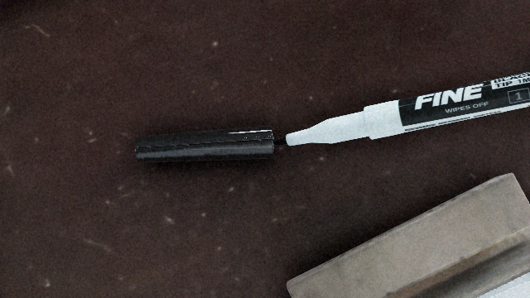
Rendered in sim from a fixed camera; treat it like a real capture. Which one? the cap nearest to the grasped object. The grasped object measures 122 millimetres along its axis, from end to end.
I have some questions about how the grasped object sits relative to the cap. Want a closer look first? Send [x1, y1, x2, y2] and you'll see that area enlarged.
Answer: [250, 90, 350, 190]
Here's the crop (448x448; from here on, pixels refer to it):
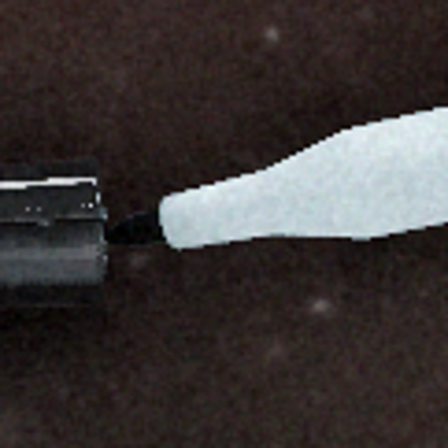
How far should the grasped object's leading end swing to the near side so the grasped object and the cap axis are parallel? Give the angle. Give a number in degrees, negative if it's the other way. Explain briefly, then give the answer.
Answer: If it were straight, the grasped object would be seen about 90° from end-on
It's seen about 72° from end-on
Its rear end leans 90 - 72 = 18° to the near side, so its leading end points to the far side
So: 18
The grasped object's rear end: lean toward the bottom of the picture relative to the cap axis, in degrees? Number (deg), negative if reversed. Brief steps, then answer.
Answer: Leading end at [104, 237]
20 mm back along its center line: [353, 184]
If it were straight, that would be at [365, 221]
The difference has a component of 37.8 px toward the top of the picture
At about 13.24 px/mm, that's 37.8 / 13.24 = 2.9 mm
Its rear end leans asin(2.9 / 20) = 8° that way, so its leading end points toward the bottom of the picture
So: -8
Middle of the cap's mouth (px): [102, 230]
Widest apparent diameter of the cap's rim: 119 px
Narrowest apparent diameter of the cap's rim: 1 px
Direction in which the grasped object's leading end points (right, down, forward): [-0.92, 0.19, 0.33]
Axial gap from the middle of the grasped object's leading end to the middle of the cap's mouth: 0.1 mm
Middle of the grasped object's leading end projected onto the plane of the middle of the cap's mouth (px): [103, 237]
